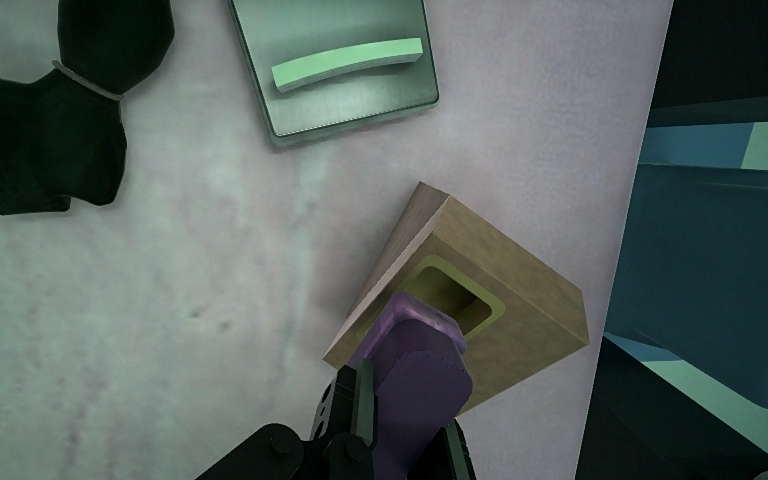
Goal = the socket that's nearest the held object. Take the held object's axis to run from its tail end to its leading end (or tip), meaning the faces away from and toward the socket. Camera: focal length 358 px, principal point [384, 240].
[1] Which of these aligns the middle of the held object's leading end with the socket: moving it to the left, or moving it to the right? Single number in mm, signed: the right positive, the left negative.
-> 7
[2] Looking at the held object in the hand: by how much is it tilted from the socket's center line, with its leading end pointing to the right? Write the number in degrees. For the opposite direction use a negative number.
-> -17
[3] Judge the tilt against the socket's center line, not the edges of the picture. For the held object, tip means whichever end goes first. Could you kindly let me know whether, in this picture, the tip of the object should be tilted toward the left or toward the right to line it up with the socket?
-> The tip should be tilted toward the right.
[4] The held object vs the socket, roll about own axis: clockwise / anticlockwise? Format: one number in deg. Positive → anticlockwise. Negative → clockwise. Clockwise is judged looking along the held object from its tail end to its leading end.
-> 1
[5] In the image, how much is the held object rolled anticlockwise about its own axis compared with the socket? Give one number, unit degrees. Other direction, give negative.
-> 1
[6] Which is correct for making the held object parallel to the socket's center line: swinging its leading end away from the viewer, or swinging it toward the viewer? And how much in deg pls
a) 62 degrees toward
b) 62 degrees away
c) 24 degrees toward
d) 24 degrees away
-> c
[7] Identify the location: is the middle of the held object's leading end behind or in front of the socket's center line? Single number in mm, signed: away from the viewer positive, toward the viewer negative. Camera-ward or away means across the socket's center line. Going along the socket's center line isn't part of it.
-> 2
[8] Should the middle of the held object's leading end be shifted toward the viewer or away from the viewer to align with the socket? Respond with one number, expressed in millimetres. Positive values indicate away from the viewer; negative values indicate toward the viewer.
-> -2
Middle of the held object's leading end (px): [389, 361]
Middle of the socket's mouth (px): [421, 324]
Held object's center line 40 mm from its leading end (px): [397, 431]
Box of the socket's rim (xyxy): [361, 262, 497, 373]
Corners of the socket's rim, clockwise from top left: [429, 262], [497, 310], [415, 373], [361, 335]
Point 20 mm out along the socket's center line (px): [409, 355]
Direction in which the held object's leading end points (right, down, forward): [-0.05, -0.25, 0.97]
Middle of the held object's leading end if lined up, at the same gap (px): [406, 365]
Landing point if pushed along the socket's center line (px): [406, 321]
